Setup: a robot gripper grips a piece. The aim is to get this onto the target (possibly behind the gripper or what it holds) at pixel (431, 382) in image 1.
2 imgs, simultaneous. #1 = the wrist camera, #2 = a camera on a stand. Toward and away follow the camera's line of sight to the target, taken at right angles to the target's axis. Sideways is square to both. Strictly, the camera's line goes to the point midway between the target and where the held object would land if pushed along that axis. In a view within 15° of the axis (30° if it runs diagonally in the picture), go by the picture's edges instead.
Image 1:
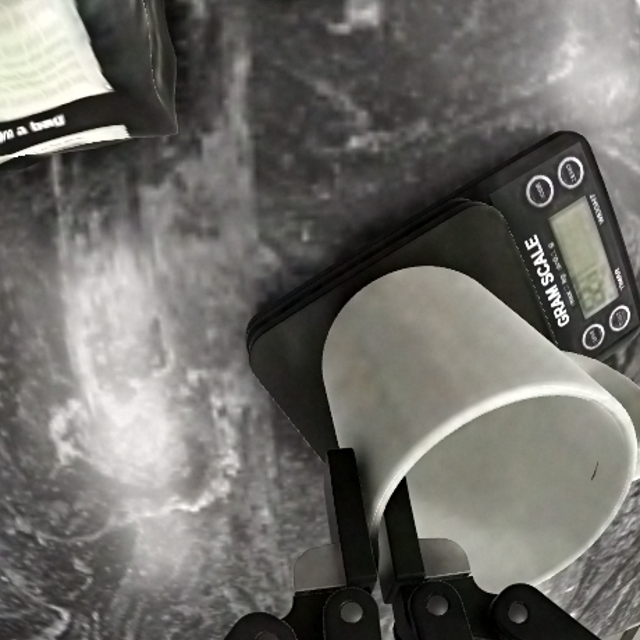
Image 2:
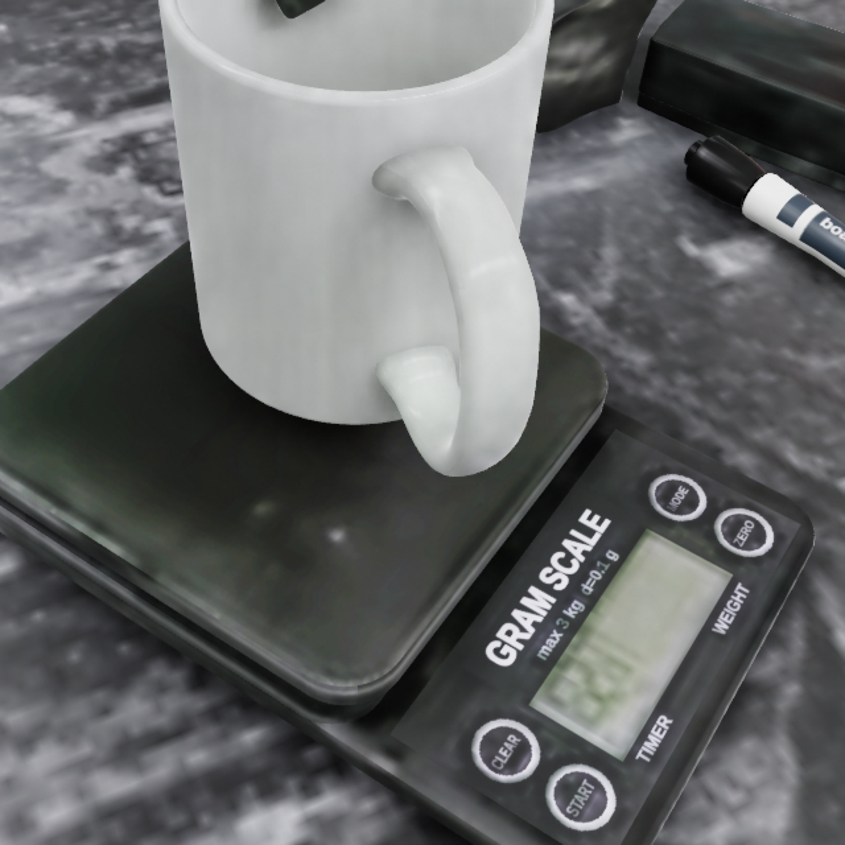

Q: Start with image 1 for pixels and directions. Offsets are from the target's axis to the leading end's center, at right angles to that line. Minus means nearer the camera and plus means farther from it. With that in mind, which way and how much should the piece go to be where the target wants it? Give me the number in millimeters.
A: +23.9 mm
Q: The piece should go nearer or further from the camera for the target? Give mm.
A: Further, 23.9 mm.
